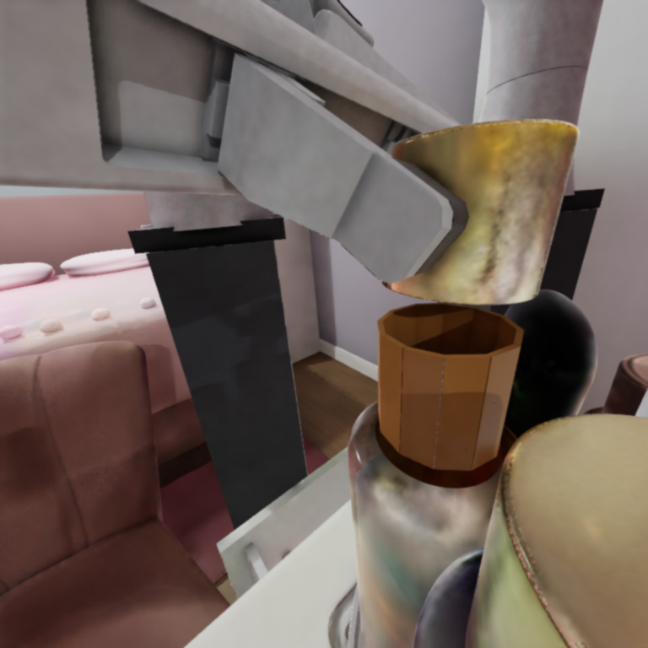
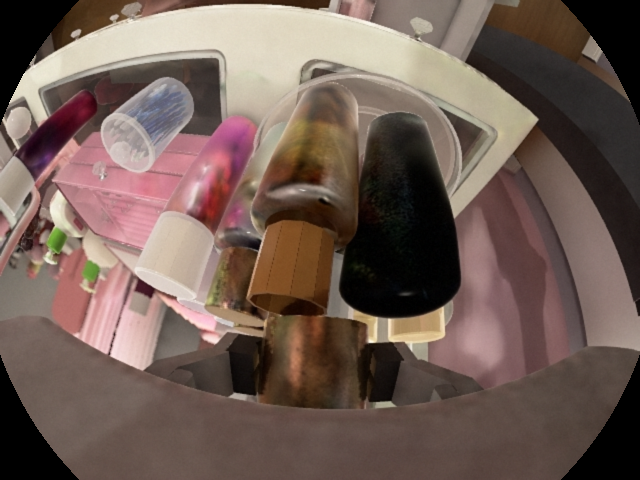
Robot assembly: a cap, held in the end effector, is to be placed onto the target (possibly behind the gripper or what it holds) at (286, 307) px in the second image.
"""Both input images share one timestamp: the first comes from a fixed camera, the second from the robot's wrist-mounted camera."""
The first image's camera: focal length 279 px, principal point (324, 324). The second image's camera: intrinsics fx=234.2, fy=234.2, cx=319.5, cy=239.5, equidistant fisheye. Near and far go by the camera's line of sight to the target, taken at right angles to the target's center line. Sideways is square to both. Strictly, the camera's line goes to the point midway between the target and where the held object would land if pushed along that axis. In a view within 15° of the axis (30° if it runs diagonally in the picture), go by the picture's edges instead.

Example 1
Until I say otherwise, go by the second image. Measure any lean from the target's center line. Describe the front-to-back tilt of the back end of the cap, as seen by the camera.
Leaning away from the camera
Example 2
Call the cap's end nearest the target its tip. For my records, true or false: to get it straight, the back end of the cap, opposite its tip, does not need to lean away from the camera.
True
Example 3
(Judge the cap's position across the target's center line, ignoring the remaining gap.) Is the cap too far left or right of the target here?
right
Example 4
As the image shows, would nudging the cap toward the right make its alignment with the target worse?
Yes
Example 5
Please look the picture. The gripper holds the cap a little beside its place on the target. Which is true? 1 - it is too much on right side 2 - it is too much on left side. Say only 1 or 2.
1
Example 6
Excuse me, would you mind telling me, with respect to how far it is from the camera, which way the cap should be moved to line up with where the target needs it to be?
Farther from the camera
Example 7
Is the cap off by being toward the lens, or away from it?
Toward the lens, 4.2 mm.
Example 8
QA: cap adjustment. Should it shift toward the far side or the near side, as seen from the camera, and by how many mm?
Far side, 4.2 mm
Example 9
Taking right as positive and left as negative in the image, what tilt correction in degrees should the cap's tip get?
3°
